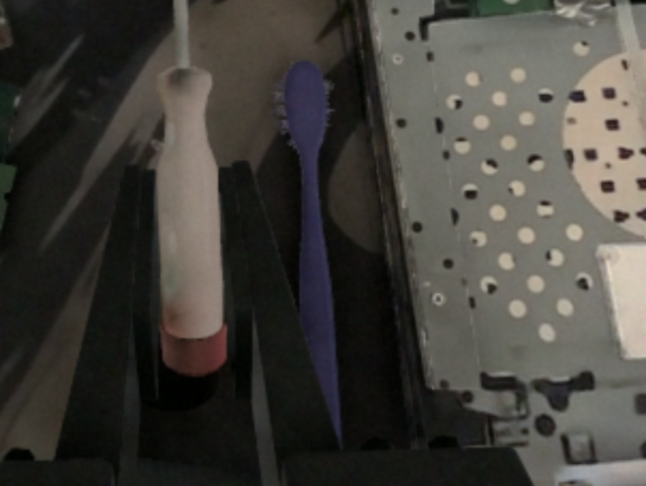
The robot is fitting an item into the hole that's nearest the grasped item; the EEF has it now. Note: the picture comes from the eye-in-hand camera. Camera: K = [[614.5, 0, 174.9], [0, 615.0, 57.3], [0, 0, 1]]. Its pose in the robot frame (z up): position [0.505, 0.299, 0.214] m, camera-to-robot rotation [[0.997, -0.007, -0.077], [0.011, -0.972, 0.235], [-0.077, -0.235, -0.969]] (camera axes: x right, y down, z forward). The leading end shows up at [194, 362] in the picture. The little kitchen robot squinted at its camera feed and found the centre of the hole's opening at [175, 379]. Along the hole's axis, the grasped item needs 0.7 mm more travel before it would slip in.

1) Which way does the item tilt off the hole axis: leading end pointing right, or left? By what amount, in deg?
1.2° right
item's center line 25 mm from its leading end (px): [190, 256]

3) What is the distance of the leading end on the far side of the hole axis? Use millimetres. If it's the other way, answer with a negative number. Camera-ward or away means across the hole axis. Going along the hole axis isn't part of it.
4.9

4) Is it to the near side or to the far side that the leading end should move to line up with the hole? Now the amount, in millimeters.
4.9 mm to the near side

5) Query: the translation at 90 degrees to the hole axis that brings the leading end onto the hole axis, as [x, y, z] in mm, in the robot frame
[-4.1, -2.1, 4.8]
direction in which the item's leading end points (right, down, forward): [0.04, 1.00, 0.05]
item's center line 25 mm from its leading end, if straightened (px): [193, 261]

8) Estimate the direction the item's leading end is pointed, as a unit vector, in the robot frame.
[0.03, -0.96, -0.28]
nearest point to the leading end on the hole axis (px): [175, 376]
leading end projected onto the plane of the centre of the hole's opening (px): [194, 364]
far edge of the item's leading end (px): [194, 345]
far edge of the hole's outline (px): [175, 351]

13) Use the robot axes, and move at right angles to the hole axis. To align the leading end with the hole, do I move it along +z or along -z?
+z

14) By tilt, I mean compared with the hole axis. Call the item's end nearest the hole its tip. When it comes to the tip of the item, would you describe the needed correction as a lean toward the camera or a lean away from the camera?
Away

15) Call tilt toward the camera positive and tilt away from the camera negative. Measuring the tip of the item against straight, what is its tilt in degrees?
+6.9°
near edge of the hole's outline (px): [175, 411]
